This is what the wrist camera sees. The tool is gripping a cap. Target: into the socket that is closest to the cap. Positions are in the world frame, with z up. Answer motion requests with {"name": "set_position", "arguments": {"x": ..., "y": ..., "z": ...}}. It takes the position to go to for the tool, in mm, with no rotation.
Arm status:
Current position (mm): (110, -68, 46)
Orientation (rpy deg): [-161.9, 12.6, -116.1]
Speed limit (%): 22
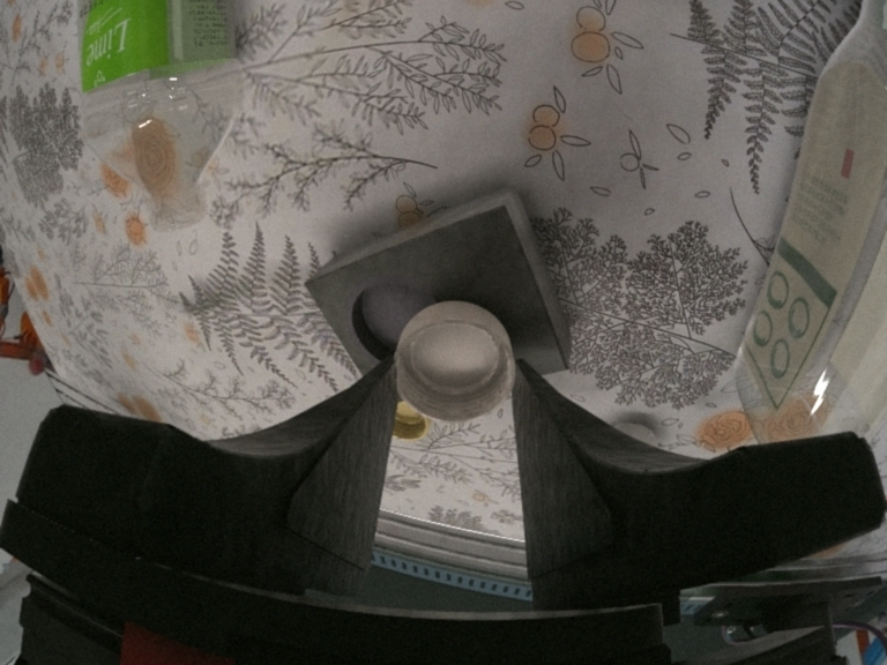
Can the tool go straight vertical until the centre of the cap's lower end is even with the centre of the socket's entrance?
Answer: {"name": "set_position", "arguments": {"x": 110, "y": -68, "z": 39}}

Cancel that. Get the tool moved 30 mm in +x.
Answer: {"name": "set_position", "arguments": {"x": 140, "y": -68, "z": 46}}
